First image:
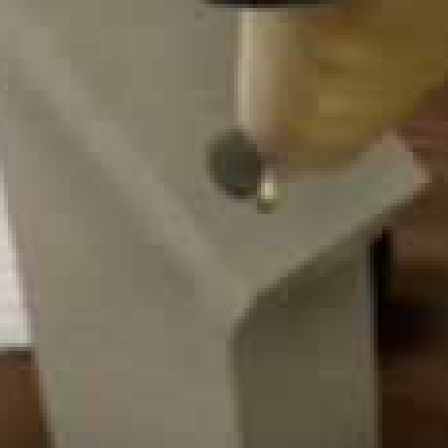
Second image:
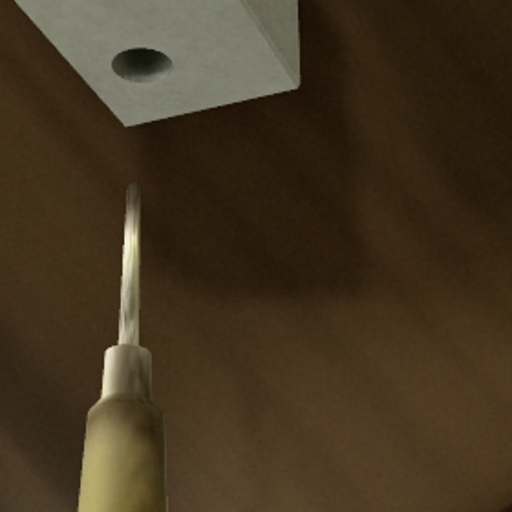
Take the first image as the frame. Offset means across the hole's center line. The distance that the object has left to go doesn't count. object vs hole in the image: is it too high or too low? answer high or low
low
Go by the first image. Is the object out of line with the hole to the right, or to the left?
right
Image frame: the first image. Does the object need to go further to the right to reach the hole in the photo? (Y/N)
N
